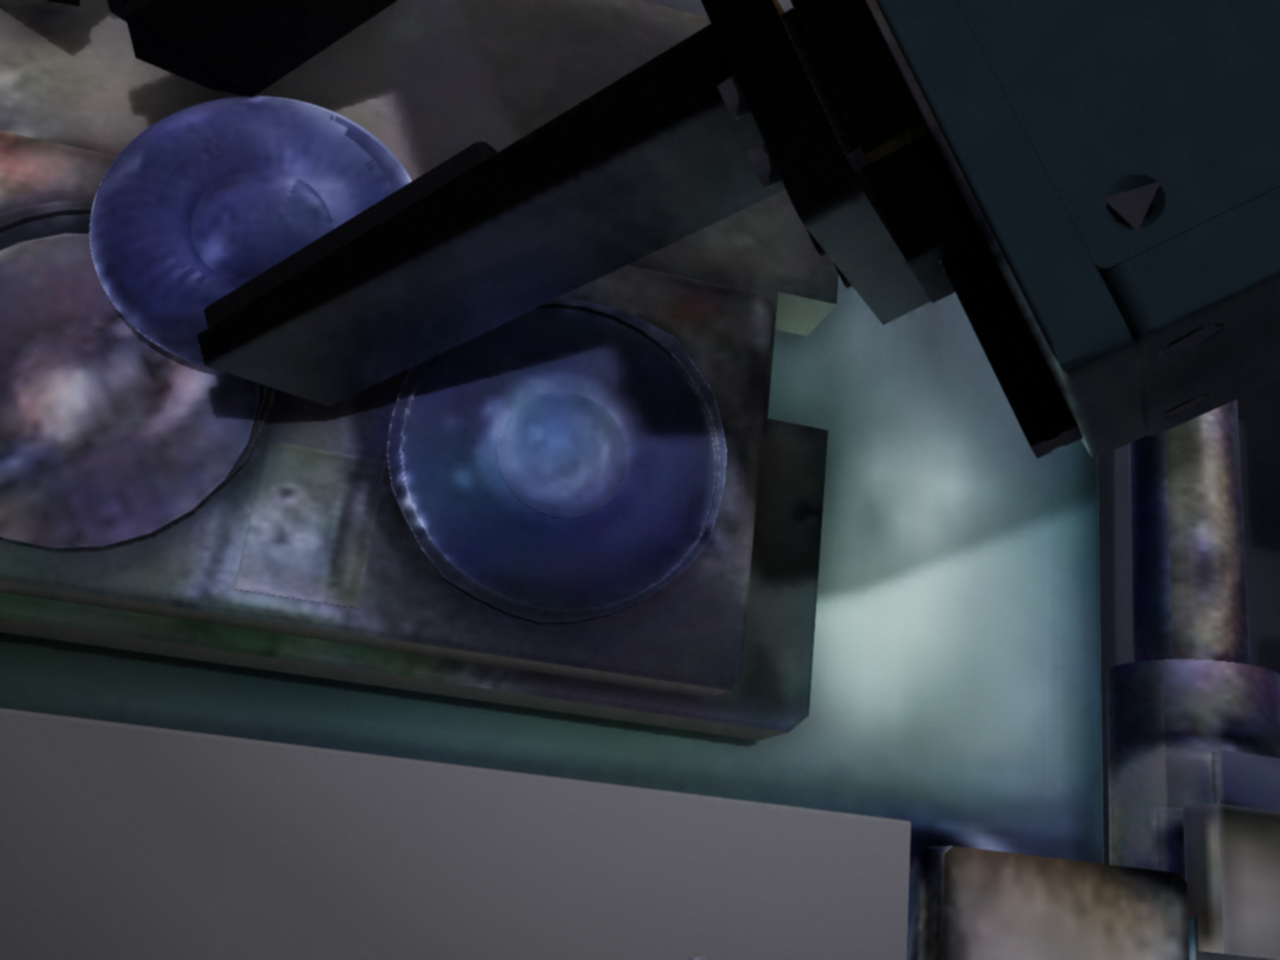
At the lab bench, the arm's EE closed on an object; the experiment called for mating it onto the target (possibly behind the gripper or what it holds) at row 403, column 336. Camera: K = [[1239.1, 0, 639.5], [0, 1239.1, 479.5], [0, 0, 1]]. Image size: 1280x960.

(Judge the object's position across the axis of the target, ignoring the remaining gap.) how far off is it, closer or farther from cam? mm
farther, 24.9 mm
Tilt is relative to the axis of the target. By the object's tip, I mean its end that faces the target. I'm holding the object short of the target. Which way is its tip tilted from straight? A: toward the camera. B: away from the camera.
A
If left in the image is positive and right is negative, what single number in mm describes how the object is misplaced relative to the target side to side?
+8.5 mm
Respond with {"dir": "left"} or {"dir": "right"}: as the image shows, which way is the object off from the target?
{"dir": "left"}
